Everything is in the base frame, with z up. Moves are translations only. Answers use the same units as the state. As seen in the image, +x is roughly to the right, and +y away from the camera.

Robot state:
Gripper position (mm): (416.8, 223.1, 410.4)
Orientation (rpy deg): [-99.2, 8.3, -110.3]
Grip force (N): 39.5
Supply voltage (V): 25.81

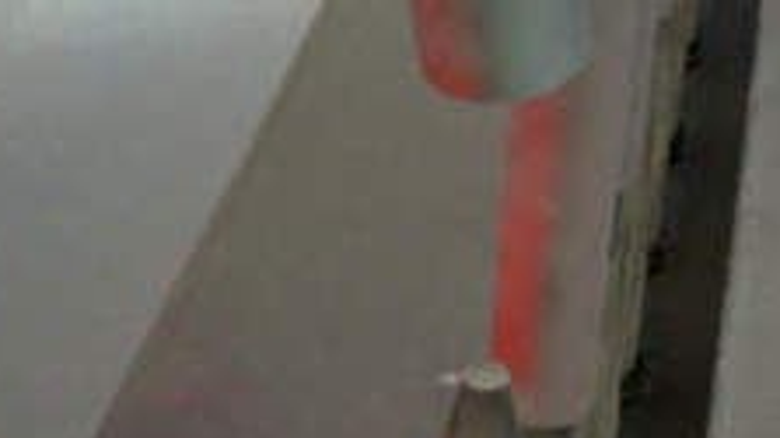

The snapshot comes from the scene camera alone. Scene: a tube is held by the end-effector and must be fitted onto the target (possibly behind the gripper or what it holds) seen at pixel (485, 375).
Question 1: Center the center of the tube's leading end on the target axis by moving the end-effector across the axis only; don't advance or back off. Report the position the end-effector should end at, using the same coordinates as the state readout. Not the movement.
(416.8, 223.1, 410.4)
